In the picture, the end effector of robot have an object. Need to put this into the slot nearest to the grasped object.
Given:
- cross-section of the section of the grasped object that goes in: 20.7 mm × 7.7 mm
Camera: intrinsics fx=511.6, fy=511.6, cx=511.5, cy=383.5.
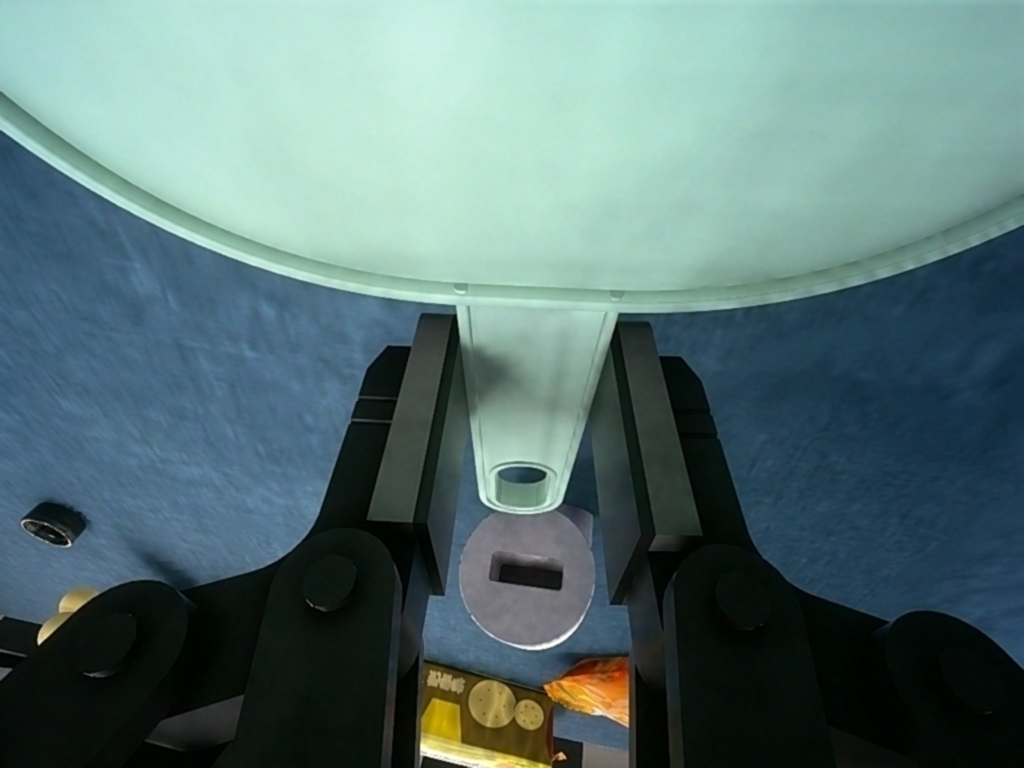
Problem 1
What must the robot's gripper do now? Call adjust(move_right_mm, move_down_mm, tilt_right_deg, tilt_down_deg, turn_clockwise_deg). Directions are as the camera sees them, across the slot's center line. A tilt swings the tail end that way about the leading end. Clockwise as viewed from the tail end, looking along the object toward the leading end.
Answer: adjust(-0.3, 12.6, -6, 7, 6)

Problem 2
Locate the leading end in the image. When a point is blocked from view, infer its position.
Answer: [520, 501]

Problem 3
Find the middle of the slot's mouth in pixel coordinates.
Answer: [526, 570]

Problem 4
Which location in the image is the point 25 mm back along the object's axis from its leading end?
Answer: [524, 457]

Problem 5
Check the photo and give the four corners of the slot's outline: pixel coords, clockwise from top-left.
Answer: [492, 549], [564, 559], [561, 591], [488, 580]

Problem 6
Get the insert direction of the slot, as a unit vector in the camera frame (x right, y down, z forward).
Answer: [0.08, 0.47, 0.88]

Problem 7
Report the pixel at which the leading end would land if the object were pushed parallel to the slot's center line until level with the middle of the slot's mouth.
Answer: [526, 527]

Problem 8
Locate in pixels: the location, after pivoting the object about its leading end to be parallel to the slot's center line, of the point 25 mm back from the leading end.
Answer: [512, 469]

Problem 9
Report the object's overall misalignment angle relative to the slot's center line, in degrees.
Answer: 9°
